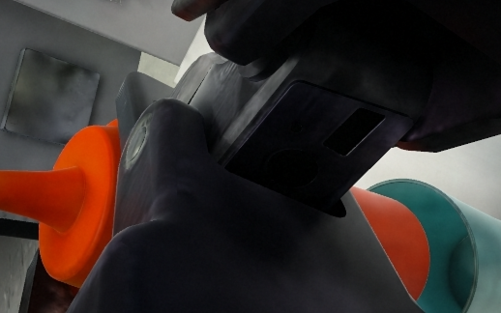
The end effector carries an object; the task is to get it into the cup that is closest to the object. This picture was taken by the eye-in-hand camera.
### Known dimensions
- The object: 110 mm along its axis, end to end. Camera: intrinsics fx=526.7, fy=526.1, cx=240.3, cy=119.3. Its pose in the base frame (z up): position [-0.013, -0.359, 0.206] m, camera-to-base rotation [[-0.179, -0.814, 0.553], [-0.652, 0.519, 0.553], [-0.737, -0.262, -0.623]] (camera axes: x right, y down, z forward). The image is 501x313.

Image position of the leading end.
(375, 256)

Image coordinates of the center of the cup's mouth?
(395, 259)

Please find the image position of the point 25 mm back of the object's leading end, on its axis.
(317, 246)

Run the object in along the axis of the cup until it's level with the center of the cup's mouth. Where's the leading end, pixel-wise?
(389, 259)

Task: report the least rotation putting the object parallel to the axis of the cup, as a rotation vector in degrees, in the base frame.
[0, -1, 0]

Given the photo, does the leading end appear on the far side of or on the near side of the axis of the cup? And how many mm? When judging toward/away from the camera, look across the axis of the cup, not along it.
far side, 2.0 mm

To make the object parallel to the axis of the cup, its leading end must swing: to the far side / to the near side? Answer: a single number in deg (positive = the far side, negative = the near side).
0

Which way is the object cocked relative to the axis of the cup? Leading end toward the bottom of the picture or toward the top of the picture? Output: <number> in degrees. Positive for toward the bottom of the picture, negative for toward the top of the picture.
1

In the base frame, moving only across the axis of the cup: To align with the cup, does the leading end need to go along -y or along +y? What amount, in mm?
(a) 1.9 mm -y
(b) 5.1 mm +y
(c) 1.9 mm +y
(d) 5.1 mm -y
a
